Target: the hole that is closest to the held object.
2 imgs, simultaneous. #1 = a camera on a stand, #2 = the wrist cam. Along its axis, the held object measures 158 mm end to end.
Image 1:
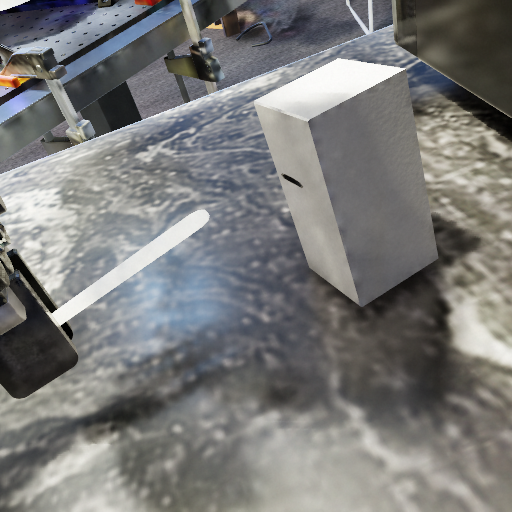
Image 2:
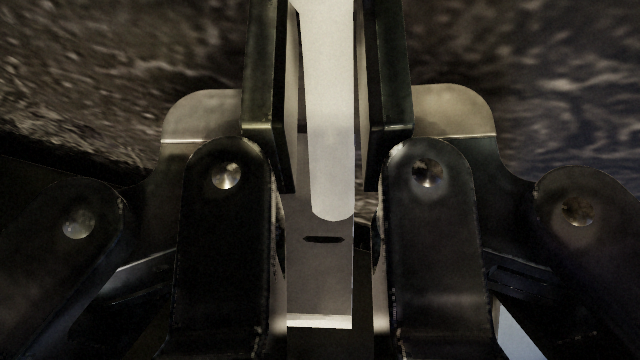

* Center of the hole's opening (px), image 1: (291, 179)
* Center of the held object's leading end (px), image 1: (206, 212)
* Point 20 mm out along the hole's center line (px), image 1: (243, 206)
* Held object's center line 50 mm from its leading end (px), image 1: (84, 300)
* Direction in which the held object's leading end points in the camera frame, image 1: [0.79, -0.59, 0.16]
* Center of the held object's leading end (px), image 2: (333, 219)
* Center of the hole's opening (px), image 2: (323, 239)
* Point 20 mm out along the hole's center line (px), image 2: (320, 223)
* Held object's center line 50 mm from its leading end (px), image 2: (325, 118)
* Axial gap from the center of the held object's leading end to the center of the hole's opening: 31 mm
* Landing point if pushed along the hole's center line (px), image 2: (336, 246)
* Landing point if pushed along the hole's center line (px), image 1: (282, 170)
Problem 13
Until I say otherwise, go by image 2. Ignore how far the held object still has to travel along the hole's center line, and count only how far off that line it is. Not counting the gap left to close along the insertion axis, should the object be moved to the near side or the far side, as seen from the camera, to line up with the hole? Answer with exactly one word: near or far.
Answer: far
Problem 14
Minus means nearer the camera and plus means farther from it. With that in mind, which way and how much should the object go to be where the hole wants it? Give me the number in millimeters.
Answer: +3 mm
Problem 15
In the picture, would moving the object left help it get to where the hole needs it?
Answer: Yes
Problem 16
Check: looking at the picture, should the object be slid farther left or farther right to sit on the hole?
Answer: Farther left
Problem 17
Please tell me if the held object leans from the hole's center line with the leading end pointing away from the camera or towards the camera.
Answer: Towards
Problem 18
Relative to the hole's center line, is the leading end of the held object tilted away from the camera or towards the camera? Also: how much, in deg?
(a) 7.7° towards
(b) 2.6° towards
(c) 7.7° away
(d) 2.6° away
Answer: a
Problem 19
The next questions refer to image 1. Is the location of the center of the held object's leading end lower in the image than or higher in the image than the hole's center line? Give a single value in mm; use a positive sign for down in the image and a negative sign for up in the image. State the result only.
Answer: -4
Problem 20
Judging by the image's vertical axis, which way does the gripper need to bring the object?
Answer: Down
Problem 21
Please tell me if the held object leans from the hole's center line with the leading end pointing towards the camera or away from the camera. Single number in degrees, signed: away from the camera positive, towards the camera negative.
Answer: -3.1
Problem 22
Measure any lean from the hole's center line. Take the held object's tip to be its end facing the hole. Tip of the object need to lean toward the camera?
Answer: No
